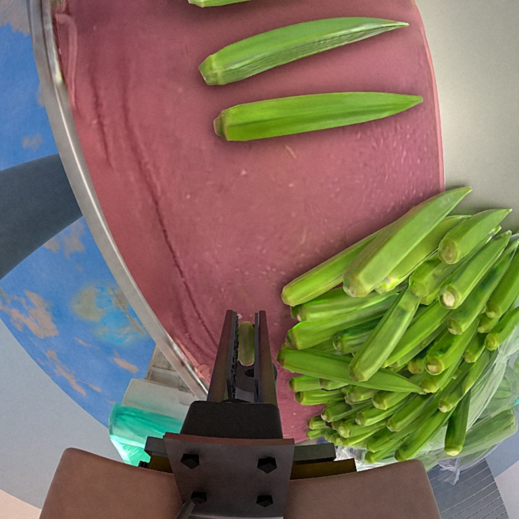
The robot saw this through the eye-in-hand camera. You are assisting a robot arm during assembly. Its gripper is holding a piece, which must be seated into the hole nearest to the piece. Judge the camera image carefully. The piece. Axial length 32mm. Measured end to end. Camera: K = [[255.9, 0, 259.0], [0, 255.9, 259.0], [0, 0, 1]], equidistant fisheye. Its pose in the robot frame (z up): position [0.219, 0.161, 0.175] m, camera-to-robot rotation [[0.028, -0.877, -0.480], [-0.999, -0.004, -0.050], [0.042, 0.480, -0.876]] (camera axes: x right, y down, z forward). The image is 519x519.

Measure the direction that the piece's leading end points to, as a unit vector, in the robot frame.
[-0.97, -0.06, 0.22]
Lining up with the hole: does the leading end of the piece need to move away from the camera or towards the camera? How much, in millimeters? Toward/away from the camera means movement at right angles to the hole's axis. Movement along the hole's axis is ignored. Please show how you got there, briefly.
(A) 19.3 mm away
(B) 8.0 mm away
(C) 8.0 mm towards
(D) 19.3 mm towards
Leading end at (247, 363), hole at (253, 373)
Gap along the axis ≈ 23.0 mm
Pushed straight in, it lands at (249, 381)
Its miss has a component of 8.5 px towards the camera
Scale that way ≈ 1.06 px/mm
Offset = 8.5 / 1.06 = 8.0 mm
=> B
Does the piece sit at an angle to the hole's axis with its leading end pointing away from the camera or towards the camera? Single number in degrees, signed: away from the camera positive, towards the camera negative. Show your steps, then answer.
If it were straight, the piece would be seen about 38° from end-on
It's seen about 51° from end-on
Its tail end leans 51 - 38 = 13° away from the camera, so its leading end points towards the camera
=> -13
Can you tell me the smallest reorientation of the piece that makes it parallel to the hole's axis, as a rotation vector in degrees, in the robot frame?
[1, -13, 0]
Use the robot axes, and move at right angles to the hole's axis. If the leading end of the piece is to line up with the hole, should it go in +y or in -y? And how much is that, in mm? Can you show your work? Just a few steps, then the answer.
Move right ≈ 4.0 mm, along [0.05, -1.00, -0.05]
Move away from the camera ≈ 8.0 mm, along [0.00, 0.05, -1.00]
y: 4.0 × -1.0 + 8.0 × 0.05 = -3.6 mm
=> 3.6 mm -y
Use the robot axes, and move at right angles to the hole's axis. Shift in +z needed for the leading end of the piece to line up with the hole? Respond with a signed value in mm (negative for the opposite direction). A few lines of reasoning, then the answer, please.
Move right ≈ 4.0 mm, along [0.05, -1.00, -0.05]
Move away from the camera ≈ 8.0 mm, along [0.00, 0.05, -1.00]
z: 4.0 × -0.05 + 8.0 × -1.0 = -8.2 mm
=> -8.2
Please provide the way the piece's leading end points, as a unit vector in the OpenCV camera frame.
[0.04, 0.96, 0.28]
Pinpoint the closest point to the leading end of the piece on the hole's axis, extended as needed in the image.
(252, 354)
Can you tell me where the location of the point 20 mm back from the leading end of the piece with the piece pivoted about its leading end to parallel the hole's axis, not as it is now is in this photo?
(245, 343)
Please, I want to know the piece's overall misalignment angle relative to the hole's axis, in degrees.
13
